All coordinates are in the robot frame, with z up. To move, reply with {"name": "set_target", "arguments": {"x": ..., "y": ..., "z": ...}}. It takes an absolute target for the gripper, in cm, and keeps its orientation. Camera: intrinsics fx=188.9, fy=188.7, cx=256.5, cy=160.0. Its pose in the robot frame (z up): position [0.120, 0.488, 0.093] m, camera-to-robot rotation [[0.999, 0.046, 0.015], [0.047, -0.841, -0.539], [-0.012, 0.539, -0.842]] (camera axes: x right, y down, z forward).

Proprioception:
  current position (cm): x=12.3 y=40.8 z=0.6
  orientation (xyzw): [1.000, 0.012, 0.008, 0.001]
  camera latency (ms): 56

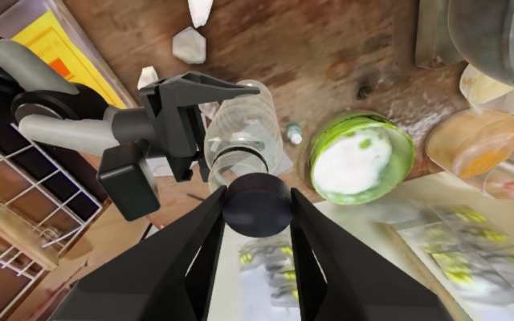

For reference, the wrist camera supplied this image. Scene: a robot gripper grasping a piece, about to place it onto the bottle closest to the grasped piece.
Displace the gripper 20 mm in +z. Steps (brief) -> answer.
Now at x=12.3 y=40.8 z=0.6
Move by x=0.0 y=0.0 z=2.0
x: 12.3 + 0.0 = 12.3
y: 40.8 + 0.0 = 40.8
z: 0.6 + 2.0 = 2.6
Answer: {"name": "set_target", "arguments": {"x": 12.3, "y": 40.8, "z": 2.6}}
